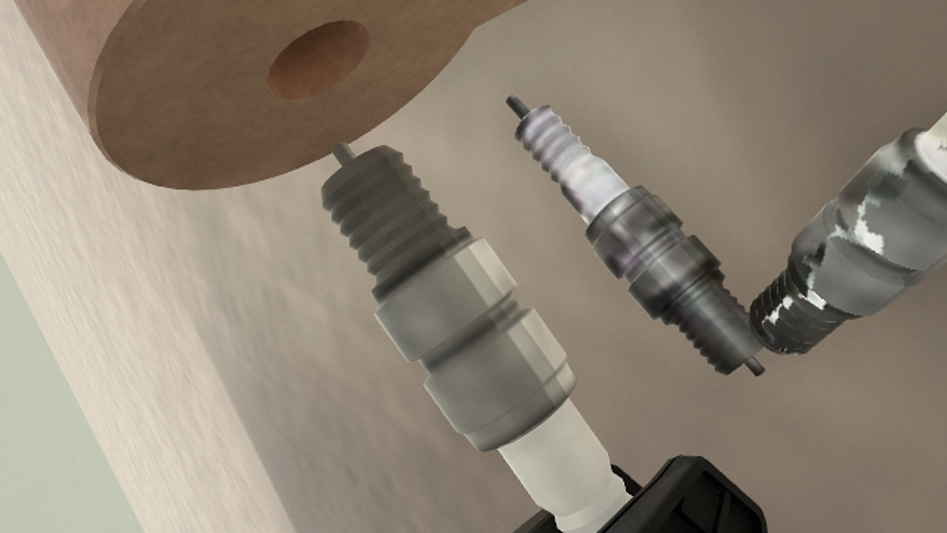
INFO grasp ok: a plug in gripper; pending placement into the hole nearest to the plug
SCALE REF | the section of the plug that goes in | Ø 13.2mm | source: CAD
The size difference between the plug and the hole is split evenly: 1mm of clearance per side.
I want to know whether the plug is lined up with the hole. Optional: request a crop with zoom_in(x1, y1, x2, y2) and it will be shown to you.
zoom_in(100, 0, 590, 490)
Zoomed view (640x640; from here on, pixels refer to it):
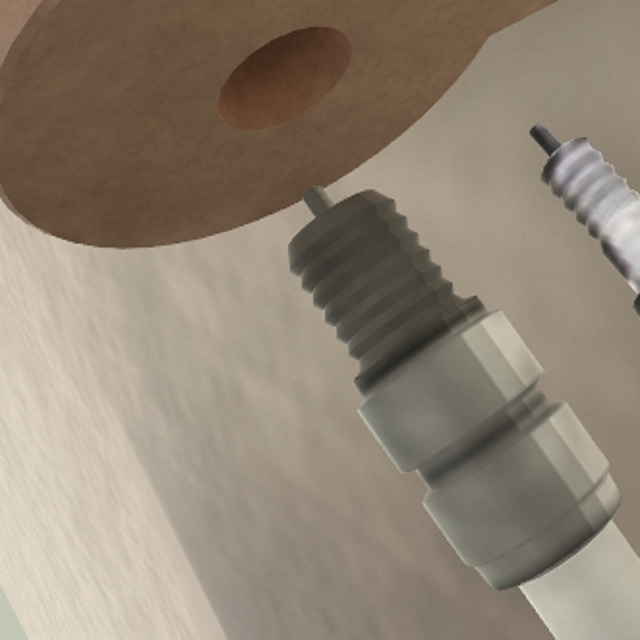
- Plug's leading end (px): (308, 188)
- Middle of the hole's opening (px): (286, 80)
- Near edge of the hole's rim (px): (264, 44)
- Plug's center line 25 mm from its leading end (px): (446, 383)
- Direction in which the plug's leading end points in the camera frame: [-0.58, -0.82, 0.00]
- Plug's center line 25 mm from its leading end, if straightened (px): (435, 387)
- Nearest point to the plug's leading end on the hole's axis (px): (333, 153)
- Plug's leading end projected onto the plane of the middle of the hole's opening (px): (264, 118)
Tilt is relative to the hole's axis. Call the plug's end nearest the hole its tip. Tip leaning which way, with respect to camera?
Toward the camera.
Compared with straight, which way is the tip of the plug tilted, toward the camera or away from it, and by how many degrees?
Toward the camera, 9°
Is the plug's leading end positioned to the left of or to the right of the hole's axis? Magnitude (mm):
Left, 4.1 mm
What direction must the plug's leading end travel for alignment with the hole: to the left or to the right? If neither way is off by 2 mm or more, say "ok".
Right
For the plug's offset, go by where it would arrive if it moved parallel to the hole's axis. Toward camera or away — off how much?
4.2 mm away from the camera.
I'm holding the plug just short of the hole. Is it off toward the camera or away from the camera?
It's off away from the camera.
